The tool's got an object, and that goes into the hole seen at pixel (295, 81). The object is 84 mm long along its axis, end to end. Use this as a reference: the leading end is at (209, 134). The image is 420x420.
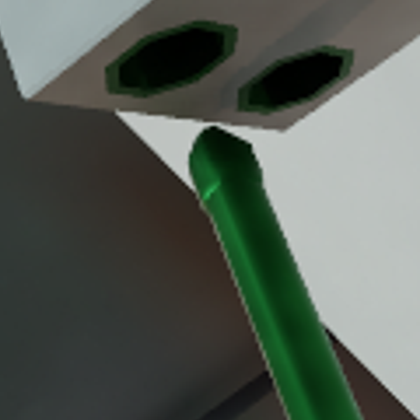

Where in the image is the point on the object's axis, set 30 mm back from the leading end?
(310, 384)
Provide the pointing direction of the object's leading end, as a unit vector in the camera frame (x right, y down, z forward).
[-0.32, -0.66, 0.68]
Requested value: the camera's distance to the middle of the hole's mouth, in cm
14.7 cm
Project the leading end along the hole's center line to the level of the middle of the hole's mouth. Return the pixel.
(203, 117)
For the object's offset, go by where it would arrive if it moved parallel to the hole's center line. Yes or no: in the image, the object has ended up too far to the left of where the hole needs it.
Yes
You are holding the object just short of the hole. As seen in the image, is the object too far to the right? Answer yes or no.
No
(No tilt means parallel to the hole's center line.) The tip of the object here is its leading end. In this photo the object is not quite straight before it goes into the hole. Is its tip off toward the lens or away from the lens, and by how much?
Away from the lens, 22°
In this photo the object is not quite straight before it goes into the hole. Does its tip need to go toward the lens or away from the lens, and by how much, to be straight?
Toward the lens, 22°
